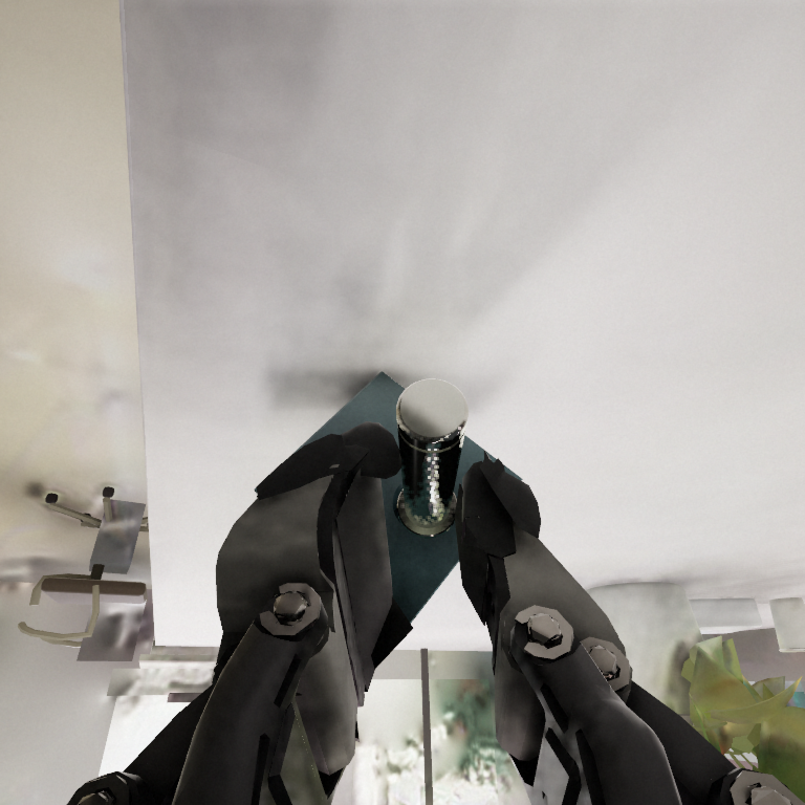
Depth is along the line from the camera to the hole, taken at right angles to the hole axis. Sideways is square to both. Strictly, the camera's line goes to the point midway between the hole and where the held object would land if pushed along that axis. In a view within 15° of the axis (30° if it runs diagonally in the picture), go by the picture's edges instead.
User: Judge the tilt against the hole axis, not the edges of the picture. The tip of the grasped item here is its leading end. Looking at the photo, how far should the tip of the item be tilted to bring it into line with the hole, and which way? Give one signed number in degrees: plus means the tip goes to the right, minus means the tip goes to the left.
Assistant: -5°
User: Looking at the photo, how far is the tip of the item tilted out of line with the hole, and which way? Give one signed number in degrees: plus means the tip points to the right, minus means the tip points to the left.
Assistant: 5°
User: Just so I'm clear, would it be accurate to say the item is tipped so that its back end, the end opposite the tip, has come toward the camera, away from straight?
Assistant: Yes
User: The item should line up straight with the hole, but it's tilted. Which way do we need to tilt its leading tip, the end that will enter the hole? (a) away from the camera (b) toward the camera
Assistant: b
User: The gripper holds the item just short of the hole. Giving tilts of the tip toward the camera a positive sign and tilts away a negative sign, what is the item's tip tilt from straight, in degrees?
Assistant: -3°
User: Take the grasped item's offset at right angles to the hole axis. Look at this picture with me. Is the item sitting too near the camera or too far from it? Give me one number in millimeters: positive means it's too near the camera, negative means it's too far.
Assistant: +7 mm
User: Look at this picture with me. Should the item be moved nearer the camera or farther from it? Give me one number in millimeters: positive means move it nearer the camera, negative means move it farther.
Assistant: -7 mm
